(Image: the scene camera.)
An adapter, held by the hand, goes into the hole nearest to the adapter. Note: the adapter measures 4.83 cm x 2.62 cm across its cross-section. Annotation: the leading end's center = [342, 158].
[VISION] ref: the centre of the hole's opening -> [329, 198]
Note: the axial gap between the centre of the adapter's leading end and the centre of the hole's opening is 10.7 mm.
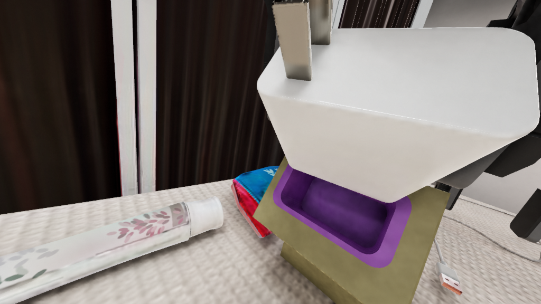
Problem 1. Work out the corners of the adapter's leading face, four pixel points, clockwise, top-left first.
[304, 124], [410, 150], [397, 207], [284, 165]

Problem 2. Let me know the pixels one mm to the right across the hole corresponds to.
2.0

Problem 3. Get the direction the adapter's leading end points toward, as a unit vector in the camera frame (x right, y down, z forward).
[0.26, 0.45, 0.86]

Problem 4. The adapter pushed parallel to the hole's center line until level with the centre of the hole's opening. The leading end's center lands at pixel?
[345, 165]

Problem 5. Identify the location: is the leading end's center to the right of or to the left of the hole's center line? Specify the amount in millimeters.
right, 14.8 mm

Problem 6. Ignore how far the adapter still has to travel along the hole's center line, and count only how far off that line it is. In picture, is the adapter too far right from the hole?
Yes

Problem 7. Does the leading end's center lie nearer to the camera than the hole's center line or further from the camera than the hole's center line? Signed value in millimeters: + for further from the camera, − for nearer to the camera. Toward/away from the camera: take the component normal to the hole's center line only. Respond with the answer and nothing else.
11.5

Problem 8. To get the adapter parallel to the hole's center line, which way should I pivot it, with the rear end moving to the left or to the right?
left

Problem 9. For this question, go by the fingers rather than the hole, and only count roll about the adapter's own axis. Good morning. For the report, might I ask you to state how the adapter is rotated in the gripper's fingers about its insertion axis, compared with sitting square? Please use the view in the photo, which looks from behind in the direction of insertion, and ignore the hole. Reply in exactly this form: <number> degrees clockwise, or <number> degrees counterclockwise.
6 degrees counterclockwise

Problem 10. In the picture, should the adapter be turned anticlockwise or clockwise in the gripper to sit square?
clockwise

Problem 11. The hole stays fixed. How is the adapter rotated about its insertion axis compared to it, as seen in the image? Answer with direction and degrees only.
counterclockwise 6 degrees

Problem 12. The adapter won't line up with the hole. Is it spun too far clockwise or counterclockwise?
It's spun 6° too far counterclockwise.
